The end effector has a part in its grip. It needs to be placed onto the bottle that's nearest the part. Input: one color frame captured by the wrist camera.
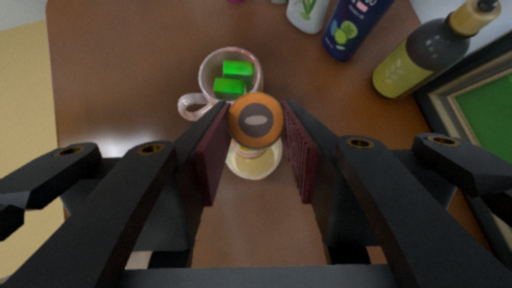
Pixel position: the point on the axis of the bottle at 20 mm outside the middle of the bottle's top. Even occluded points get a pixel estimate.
(248, 132)
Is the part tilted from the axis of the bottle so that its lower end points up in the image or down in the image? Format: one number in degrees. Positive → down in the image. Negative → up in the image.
-7
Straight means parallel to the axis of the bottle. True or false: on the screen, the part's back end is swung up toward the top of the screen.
False
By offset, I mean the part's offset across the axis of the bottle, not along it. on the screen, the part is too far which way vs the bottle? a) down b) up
a
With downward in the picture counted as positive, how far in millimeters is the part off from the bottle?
+3 mm
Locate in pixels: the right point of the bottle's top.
(269, 138)
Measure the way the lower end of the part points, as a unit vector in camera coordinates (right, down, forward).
[0.01, 0.06, 1.00]
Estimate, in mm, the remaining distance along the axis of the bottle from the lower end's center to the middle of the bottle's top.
Hard to tell when looking along the axis: probably 39 to 57 mm. A side view would settle it.
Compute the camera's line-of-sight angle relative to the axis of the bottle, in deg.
13 degrees
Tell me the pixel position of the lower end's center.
(256, 124)
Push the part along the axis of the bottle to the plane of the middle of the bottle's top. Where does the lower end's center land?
(257, 141)
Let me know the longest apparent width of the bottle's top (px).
38 px
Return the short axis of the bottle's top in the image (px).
36 px
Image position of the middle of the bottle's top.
(249, 138)
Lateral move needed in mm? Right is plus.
-7 mm
